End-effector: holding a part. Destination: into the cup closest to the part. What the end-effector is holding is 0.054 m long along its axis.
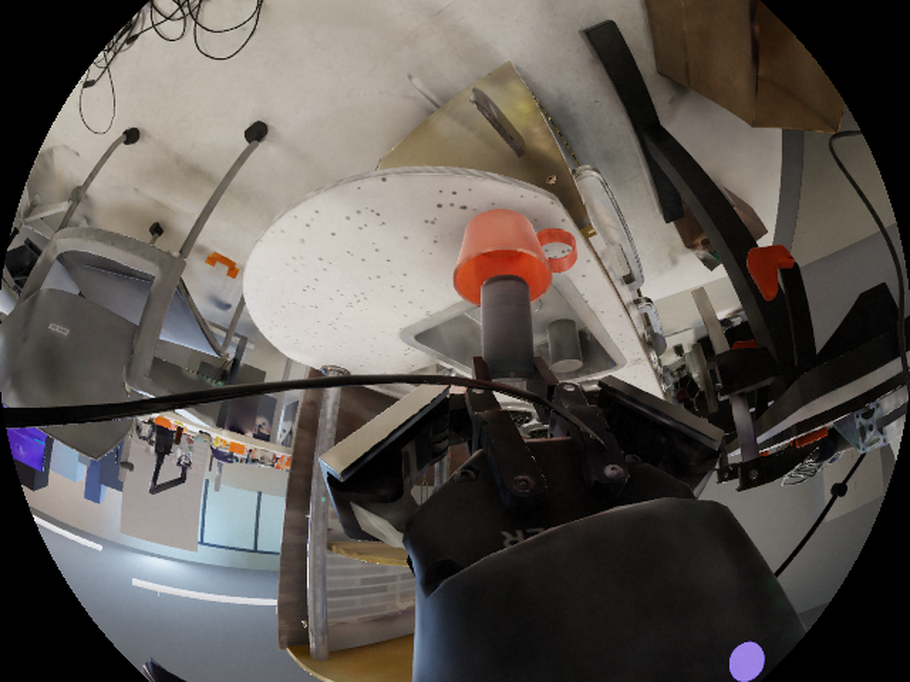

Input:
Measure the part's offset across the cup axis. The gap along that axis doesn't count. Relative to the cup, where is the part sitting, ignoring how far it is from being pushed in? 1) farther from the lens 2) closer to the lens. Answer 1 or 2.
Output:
2

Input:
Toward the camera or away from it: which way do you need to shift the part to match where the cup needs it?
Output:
Away

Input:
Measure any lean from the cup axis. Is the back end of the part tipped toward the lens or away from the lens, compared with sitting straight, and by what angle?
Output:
Away from the lens, 15°

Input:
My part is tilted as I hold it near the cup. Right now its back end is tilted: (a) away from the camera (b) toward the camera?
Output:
a

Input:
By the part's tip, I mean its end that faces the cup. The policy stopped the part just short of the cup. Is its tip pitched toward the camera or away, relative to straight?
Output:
Its tip is pitched toward the camera.
